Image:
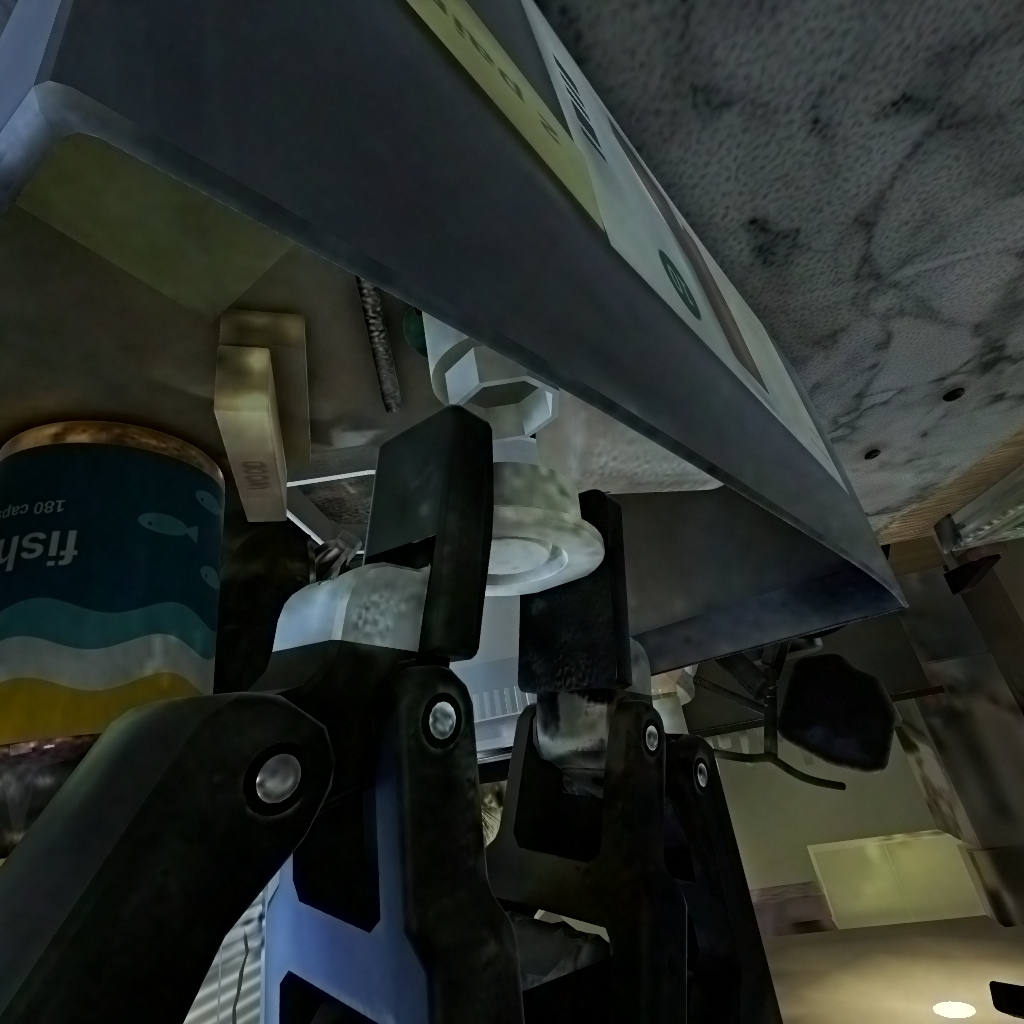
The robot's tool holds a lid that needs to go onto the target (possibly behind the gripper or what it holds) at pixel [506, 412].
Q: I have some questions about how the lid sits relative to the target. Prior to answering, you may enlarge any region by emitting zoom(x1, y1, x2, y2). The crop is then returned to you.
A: zoom(360, 280, 700, 620)
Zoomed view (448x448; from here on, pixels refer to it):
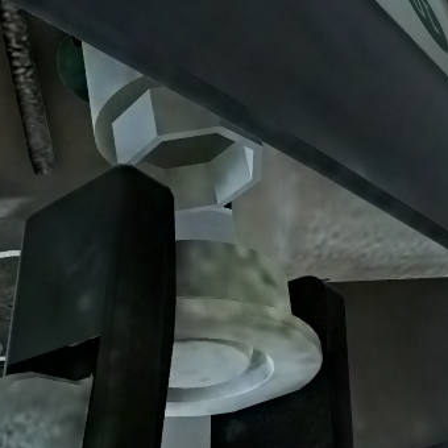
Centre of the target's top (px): [192, 175]
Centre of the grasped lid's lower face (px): [186, 293]
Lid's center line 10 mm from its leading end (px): [189, 358]
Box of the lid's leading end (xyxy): [84, 238, 287, 336]
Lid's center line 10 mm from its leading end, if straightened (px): [198, 359]
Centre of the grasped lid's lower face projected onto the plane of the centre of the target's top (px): [166, 176]

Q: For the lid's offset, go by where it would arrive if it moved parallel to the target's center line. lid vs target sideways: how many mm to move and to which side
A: 4.0 mm, right

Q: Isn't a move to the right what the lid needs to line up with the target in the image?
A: Yes

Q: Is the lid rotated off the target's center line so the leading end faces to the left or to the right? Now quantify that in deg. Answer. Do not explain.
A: Right, 7°

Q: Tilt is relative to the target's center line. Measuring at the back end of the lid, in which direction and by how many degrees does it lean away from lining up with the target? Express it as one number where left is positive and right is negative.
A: +7°

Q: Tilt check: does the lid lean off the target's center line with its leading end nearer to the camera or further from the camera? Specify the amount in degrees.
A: Further, 3°
